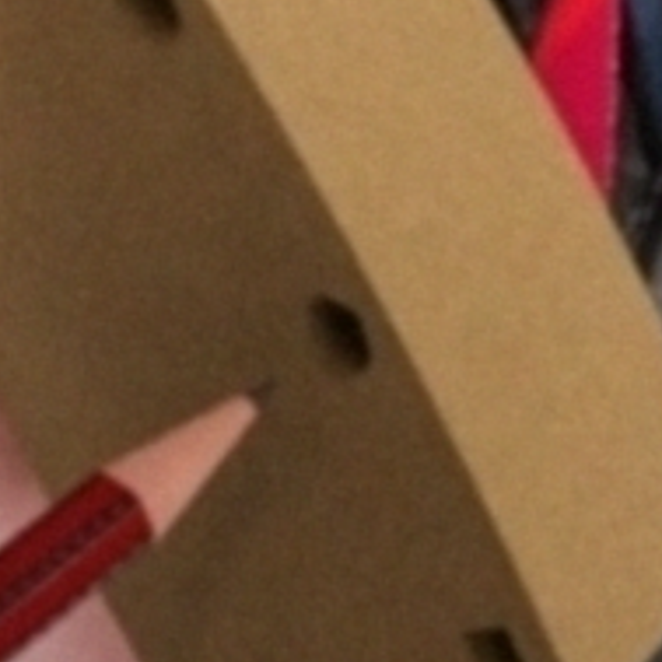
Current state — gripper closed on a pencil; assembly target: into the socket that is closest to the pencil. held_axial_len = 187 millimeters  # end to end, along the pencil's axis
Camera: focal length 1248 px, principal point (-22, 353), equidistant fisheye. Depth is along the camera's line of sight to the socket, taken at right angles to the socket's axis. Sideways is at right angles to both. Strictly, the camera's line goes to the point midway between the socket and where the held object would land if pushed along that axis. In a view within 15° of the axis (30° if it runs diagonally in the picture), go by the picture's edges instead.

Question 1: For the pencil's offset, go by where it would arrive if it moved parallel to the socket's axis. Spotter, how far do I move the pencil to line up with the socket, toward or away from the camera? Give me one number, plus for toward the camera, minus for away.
+2 mm

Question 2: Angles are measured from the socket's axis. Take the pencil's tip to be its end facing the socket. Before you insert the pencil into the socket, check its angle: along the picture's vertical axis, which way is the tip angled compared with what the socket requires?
Up

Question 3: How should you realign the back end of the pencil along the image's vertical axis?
Tilt it up

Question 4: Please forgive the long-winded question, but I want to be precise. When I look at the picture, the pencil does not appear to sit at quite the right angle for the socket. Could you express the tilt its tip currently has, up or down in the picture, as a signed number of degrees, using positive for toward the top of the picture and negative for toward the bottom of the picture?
+5°
